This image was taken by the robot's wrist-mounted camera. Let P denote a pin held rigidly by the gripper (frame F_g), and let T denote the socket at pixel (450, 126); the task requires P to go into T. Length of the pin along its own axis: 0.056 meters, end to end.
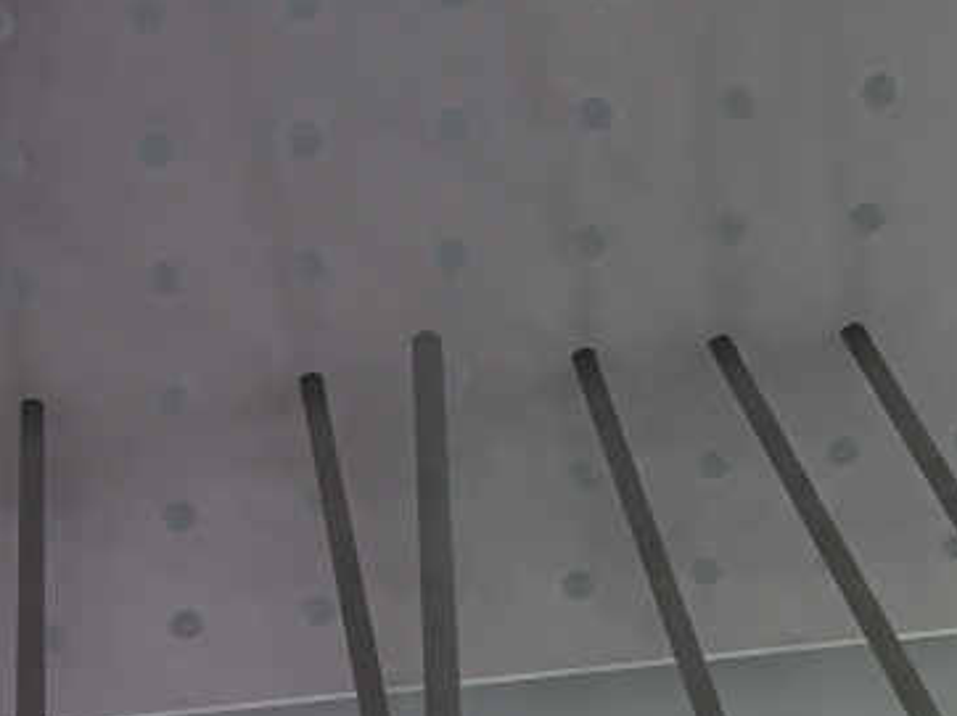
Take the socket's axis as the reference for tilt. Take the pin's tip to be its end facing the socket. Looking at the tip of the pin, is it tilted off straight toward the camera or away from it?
Toward

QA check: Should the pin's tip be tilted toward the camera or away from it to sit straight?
The tip should be tilted 11° away from the camera.

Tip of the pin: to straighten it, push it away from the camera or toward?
Away

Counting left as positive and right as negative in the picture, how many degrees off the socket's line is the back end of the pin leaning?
10°

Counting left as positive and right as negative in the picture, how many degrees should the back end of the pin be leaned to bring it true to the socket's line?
-10°

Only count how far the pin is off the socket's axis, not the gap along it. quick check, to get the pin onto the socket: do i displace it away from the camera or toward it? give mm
away from the camera, 4 mm

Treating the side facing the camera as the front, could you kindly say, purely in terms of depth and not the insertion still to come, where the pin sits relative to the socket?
In front of it

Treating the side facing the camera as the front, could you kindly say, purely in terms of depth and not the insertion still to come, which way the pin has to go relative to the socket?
Toward the back

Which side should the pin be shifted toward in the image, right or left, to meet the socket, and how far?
Right, 5 mm
